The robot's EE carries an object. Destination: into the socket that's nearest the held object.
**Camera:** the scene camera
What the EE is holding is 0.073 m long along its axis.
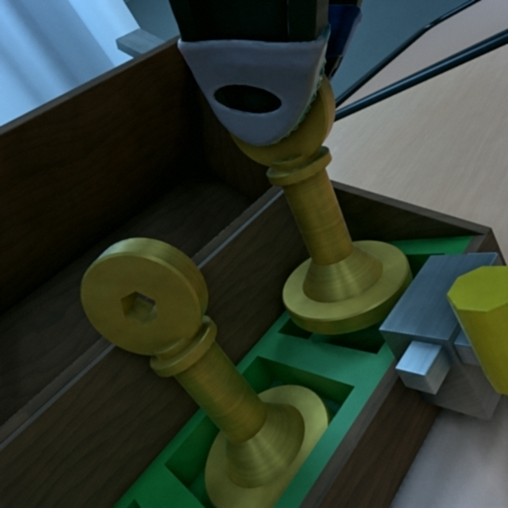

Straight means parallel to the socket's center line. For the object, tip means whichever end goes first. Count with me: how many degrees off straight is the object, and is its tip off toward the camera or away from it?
5 degrees, away from the camera.
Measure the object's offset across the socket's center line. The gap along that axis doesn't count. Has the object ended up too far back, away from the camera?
No
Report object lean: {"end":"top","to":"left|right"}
{"end":"top","to":"right"}
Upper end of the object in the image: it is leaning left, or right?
right
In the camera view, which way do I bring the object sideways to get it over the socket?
To the right
